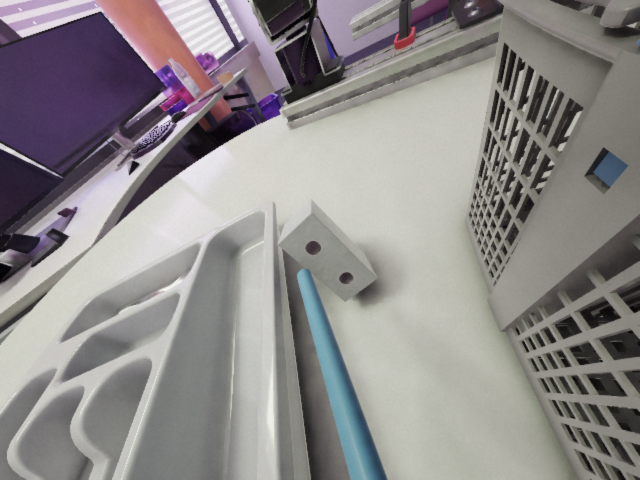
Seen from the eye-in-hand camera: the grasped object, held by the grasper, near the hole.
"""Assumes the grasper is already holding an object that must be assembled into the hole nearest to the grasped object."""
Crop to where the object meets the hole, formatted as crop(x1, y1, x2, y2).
crop(270, 210, 370, 310)
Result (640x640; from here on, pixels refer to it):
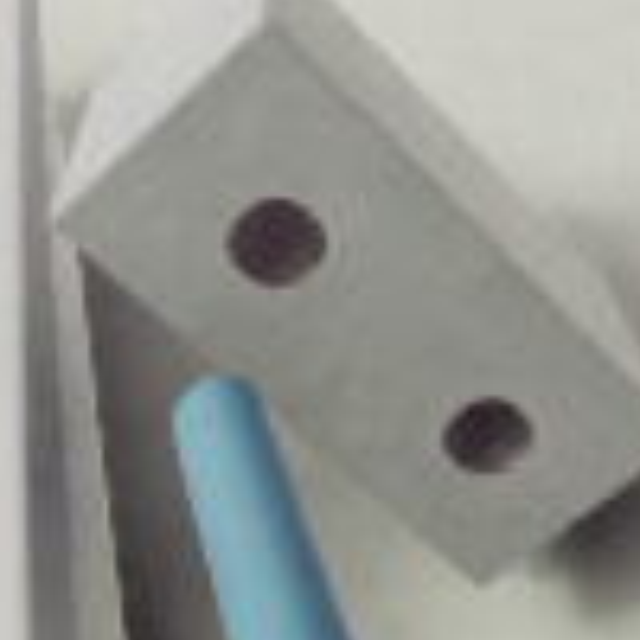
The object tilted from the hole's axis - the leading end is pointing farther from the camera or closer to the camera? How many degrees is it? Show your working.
If it were straight, the object would be seen about 34° from end-on
It's seen about 34° from end-on
Its rear end leans 34 - 34 = 0°
Answer: 0 deg
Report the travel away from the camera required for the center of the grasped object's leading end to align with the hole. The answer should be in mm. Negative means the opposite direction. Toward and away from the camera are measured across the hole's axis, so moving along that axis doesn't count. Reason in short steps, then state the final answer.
Leading end at (216, 410), hole at (276, 244)
Gap along the axis ≈ 15.0 mm
Pushed straight in, it lands at (221, 320)
Its miss has a component of 77.7 px farther from the camera
Scale that way ≈ 9.44 px/mm
Offset = 77.7 / 9.44 = 8.2 mm
Answer: -8.2
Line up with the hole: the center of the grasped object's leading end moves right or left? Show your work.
Leading end at (216, 410), hole at (276, 244)
Gap along the axis ≈ 15.0 mm
Pushed straight in, it lands at (221, 320)
Its miss has a component of 53.3 px left
Scale that way ≈ 10.69 px/mm
Offset = 53.3 / 10.69 = 5.0 mm
Answer: right
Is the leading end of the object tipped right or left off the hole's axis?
left
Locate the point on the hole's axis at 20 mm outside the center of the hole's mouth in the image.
(279, 357)
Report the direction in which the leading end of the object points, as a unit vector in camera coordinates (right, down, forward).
[-0.25, -0.39, 0.89]
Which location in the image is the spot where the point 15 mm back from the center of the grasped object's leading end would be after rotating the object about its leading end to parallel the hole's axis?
(209, 526)
